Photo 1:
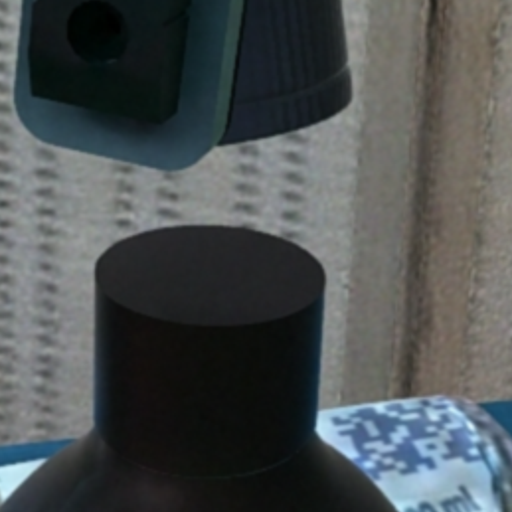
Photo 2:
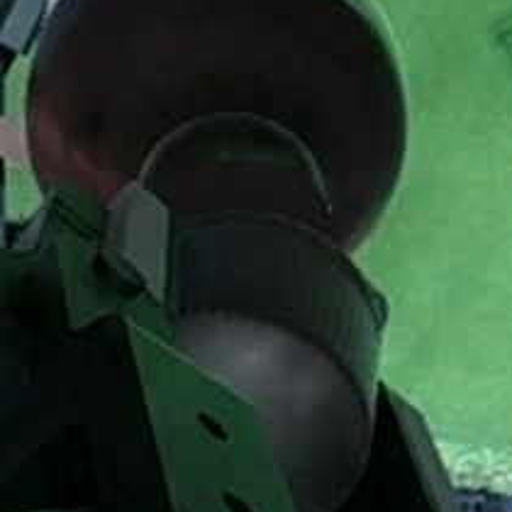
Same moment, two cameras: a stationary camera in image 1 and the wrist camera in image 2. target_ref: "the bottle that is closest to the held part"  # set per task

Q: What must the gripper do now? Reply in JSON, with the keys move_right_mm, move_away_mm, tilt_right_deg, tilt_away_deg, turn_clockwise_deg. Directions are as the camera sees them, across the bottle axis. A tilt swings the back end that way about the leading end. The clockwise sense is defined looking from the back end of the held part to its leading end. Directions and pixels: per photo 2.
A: {"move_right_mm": 0.4, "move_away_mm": -0.6, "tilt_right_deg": 12, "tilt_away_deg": -4, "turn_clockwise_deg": 0}
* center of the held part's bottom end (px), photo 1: [212, 117]
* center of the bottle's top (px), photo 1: [210, 271]
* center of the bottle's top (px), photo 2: [238, 257]
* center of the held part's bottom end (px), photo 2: [247, 327]
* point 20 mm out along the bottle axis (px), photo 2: [250, 323]
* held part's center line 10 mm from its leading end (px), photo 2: [237, 372]
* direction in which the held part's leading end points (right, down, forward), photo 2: [0.10, -0.53, 0.84]
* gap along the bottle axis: 20 mm
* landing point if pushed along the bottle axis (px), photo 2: [236, 261]
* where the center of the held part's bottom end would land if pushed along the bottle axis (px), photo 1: [204, 271]
